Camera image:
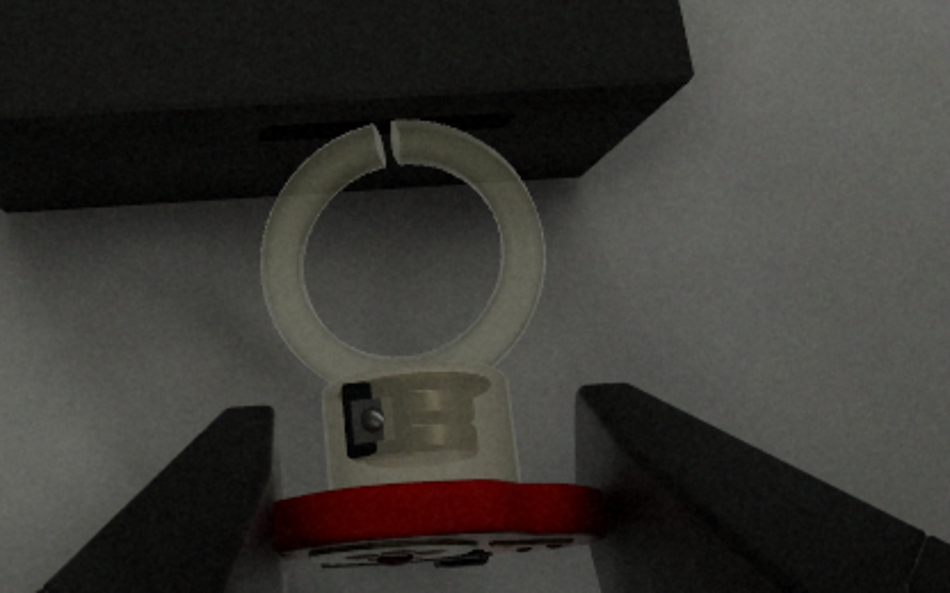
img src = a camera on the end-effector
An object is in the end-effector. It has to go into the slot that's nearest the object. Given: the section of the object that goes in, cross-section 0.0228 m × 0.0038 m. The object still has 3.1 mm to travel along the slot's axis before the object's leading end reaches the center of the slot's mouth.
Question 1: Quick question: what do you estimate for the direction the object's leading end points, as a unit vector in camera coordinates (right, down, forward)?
[-0.07, -0.93, 0.36]
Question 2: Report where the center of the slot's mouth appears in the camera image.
(387, 127)
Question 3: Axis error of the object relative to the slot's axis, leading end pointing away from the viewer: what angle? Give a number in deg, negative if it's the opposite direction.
4
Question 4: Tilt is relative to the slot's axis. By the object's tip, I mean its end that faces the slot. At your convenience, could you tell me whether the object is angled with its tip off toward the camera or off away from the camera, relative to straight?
Away
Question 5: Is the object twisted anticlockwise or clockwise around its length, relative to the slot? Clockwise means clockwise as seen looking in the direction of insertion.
Anticlockwise
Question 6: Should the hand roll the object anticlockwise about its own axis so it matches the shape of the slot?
No
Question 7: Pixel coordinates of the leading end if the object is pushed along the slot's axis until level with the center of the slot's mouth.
(381, 91)
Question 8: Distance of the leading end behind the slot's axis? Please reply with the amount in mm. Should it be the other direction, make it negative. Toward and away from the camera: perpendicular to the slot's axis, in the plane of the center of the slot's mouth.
-10
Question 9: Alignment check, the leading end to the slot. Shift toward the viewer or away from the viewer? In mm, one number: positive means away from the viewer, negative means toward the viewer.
10
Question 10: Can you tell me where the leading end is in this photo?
(385, 126)
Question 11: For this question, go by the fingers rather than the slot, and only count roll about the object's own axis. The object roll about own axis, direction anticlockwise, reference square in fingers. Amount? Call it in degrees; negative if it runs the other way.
14
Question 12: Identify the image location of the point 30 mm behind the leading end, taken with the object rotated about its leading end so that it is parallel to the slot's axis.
(433, 496)
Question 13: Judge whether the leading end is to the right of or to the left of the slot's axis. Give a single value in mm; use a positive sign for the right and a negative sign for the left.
0
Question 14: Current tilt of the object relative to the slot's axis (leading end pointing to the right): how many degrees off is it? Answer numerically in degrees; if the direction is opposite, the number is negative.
1
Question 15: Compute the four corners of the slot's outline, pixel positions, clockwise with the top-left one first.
(262, 126), (518, 111), (505, 127), (257, 142)
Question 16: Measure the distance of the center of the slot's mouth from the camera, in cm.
12.2 cm
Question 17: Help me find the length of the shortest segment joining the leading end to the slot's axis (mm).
10 mm
